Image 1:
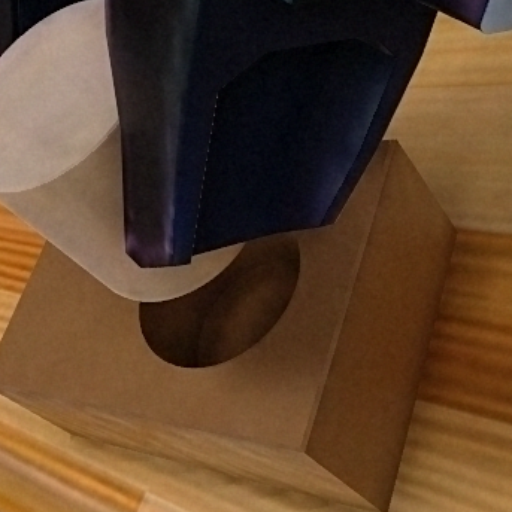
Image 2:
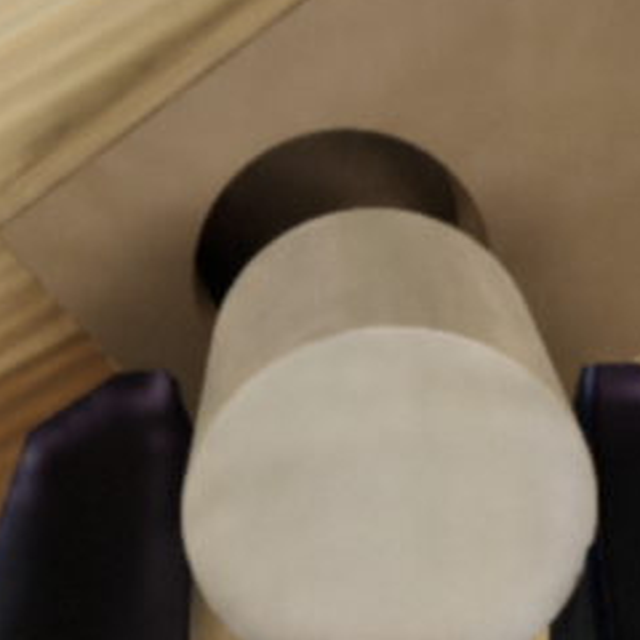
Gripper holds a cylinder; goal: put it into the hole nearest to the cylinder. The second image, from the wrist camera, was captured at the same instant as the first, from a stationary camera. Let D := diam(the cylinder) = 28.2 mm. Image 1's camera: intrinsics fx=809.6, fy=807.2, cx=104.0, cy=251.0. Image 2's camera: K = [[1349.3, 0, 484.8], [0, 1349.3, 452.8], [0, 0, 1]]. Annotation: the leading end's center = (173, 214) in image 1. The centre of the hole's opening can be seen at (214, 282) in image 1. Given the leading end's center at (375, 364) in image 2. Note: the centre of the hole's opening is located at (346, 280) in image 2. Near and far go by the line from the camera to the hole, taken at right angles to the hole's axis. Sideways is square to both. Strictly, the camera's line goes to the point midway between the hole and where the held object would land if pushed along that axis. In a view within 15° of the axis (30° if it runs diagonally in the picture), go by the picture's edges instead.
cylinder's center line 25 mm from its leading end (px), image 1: (72, 113)
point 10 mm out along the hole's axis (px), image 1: (179, 250)
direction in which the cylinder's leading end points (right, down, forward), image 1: [0.56, 0.46, 0.69]
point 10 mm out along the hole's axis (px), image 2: (359, 312)
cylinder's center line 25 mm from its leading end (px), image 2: (389, 492)
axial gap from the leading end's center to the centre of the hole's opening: 15.0 mm
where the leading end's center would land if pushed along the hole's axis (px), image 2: (354, 312)
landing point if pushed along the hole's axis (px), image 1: (227, 265)

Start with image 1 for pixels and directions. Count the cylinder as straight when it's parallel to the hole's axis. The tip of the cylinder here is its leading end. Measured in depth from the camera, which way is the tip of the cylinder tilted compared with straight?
Away from the camera

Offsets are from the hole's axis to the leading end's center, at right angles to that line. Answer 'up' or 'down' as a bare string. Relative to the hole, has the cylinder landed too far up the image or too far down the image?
up

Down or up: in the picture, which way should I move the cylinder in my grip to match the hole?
down
